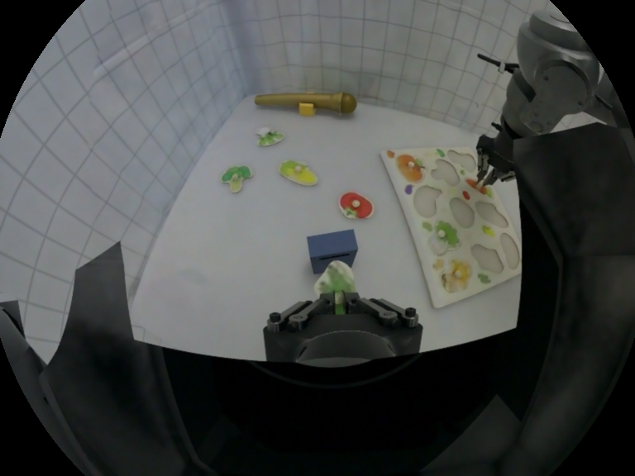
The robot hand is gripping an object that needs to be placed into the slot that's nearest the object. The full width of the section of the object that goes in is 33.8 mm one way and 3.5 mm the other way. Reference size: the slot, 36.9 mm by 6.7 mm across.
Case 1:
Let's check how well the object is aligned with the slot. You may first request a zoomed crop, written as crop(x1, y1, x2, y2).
crop(280, 200, 400, 320)
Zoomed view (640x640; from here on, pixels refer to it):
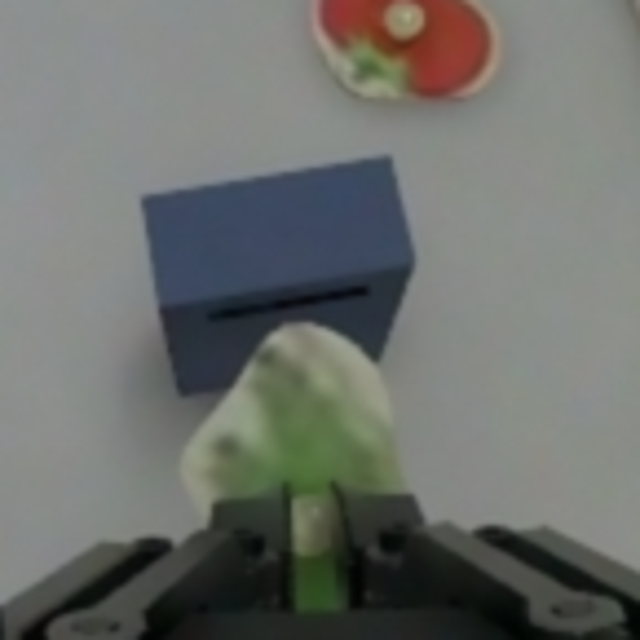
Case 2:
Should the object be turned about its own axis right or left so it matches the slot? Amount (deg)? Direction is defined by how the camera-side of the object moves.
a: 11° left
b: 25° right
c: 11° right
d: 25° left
c
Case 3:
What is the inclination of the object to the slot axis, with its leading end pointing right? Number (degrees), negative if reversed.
6
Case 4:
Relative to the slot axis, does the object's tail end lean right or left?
left
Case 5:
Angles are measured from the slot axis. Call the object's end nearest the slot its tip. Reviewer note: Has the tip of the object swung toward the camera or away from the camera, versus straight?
The tip has swung 11° toward the camera.
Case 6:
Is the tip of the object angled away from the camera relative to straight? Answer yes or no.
no
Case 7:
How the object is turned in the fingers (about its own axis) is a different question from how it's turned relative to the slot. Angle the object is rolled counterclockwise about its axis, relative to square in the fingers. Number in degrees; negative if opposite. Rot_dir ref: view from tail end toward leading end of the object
8
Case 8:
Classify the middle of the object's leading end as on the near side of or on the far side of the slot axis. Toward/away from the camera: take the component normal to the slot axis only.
near side
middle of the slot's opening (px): (290, 303)
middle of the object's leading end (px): (298, 324)
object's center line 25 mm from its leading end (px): (308, 447)
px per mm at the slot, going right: 4.6
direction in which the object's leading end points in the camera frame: [-0.08, -0.98, 0.20]
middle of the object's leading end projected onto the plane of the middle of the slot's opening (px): (288, 275)
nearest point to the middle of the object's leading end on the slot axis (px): (299, 349)
